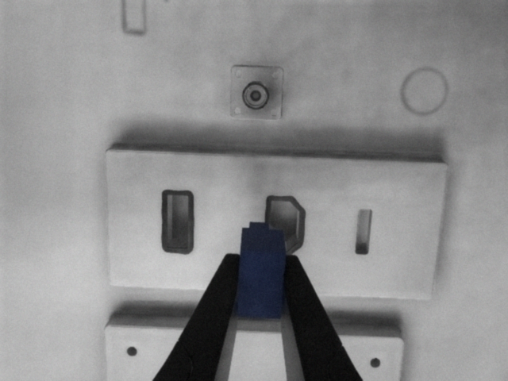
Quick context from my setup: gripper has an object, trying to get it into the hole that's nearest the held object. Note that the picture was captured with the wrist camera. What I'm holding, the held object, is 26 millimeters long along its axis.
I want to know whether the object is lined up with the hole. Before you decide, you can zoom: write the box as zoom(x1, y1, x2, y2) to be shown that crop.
zoom(210, 160, 350, 300)
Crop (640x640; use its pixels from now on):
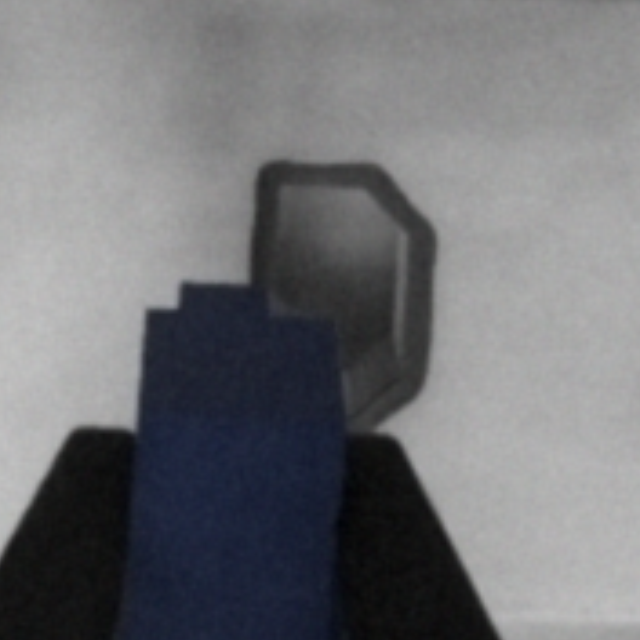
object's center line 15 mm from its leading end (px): [231, 487]
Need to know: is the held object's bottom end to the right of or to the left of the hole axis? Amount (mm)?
8.2 mm left
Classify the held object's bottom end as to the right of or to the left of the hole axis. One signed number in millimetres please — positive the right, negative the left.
-8.2
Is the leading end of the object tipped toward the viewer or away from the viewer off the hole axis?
toward
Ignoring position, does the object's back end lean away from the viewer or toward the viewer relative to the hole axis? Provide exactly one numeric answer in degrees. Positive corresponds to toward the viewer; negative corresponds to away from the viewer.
-5
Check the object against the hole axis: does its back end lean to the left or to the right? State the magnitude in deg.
0°
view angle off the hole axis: 18°
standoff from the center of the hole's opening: 13.2 mm
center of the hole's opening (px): [339, 305]
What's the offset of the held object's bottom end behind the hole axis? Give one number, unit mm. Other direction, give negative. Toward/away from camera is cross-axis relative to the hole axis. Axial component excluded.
+1.8
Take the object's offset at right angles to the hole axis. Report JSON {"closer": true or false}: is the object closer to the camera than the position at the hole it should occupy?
{"closer": false}
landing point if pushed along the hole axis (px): [233, 332]
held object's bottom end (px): [231, 391]
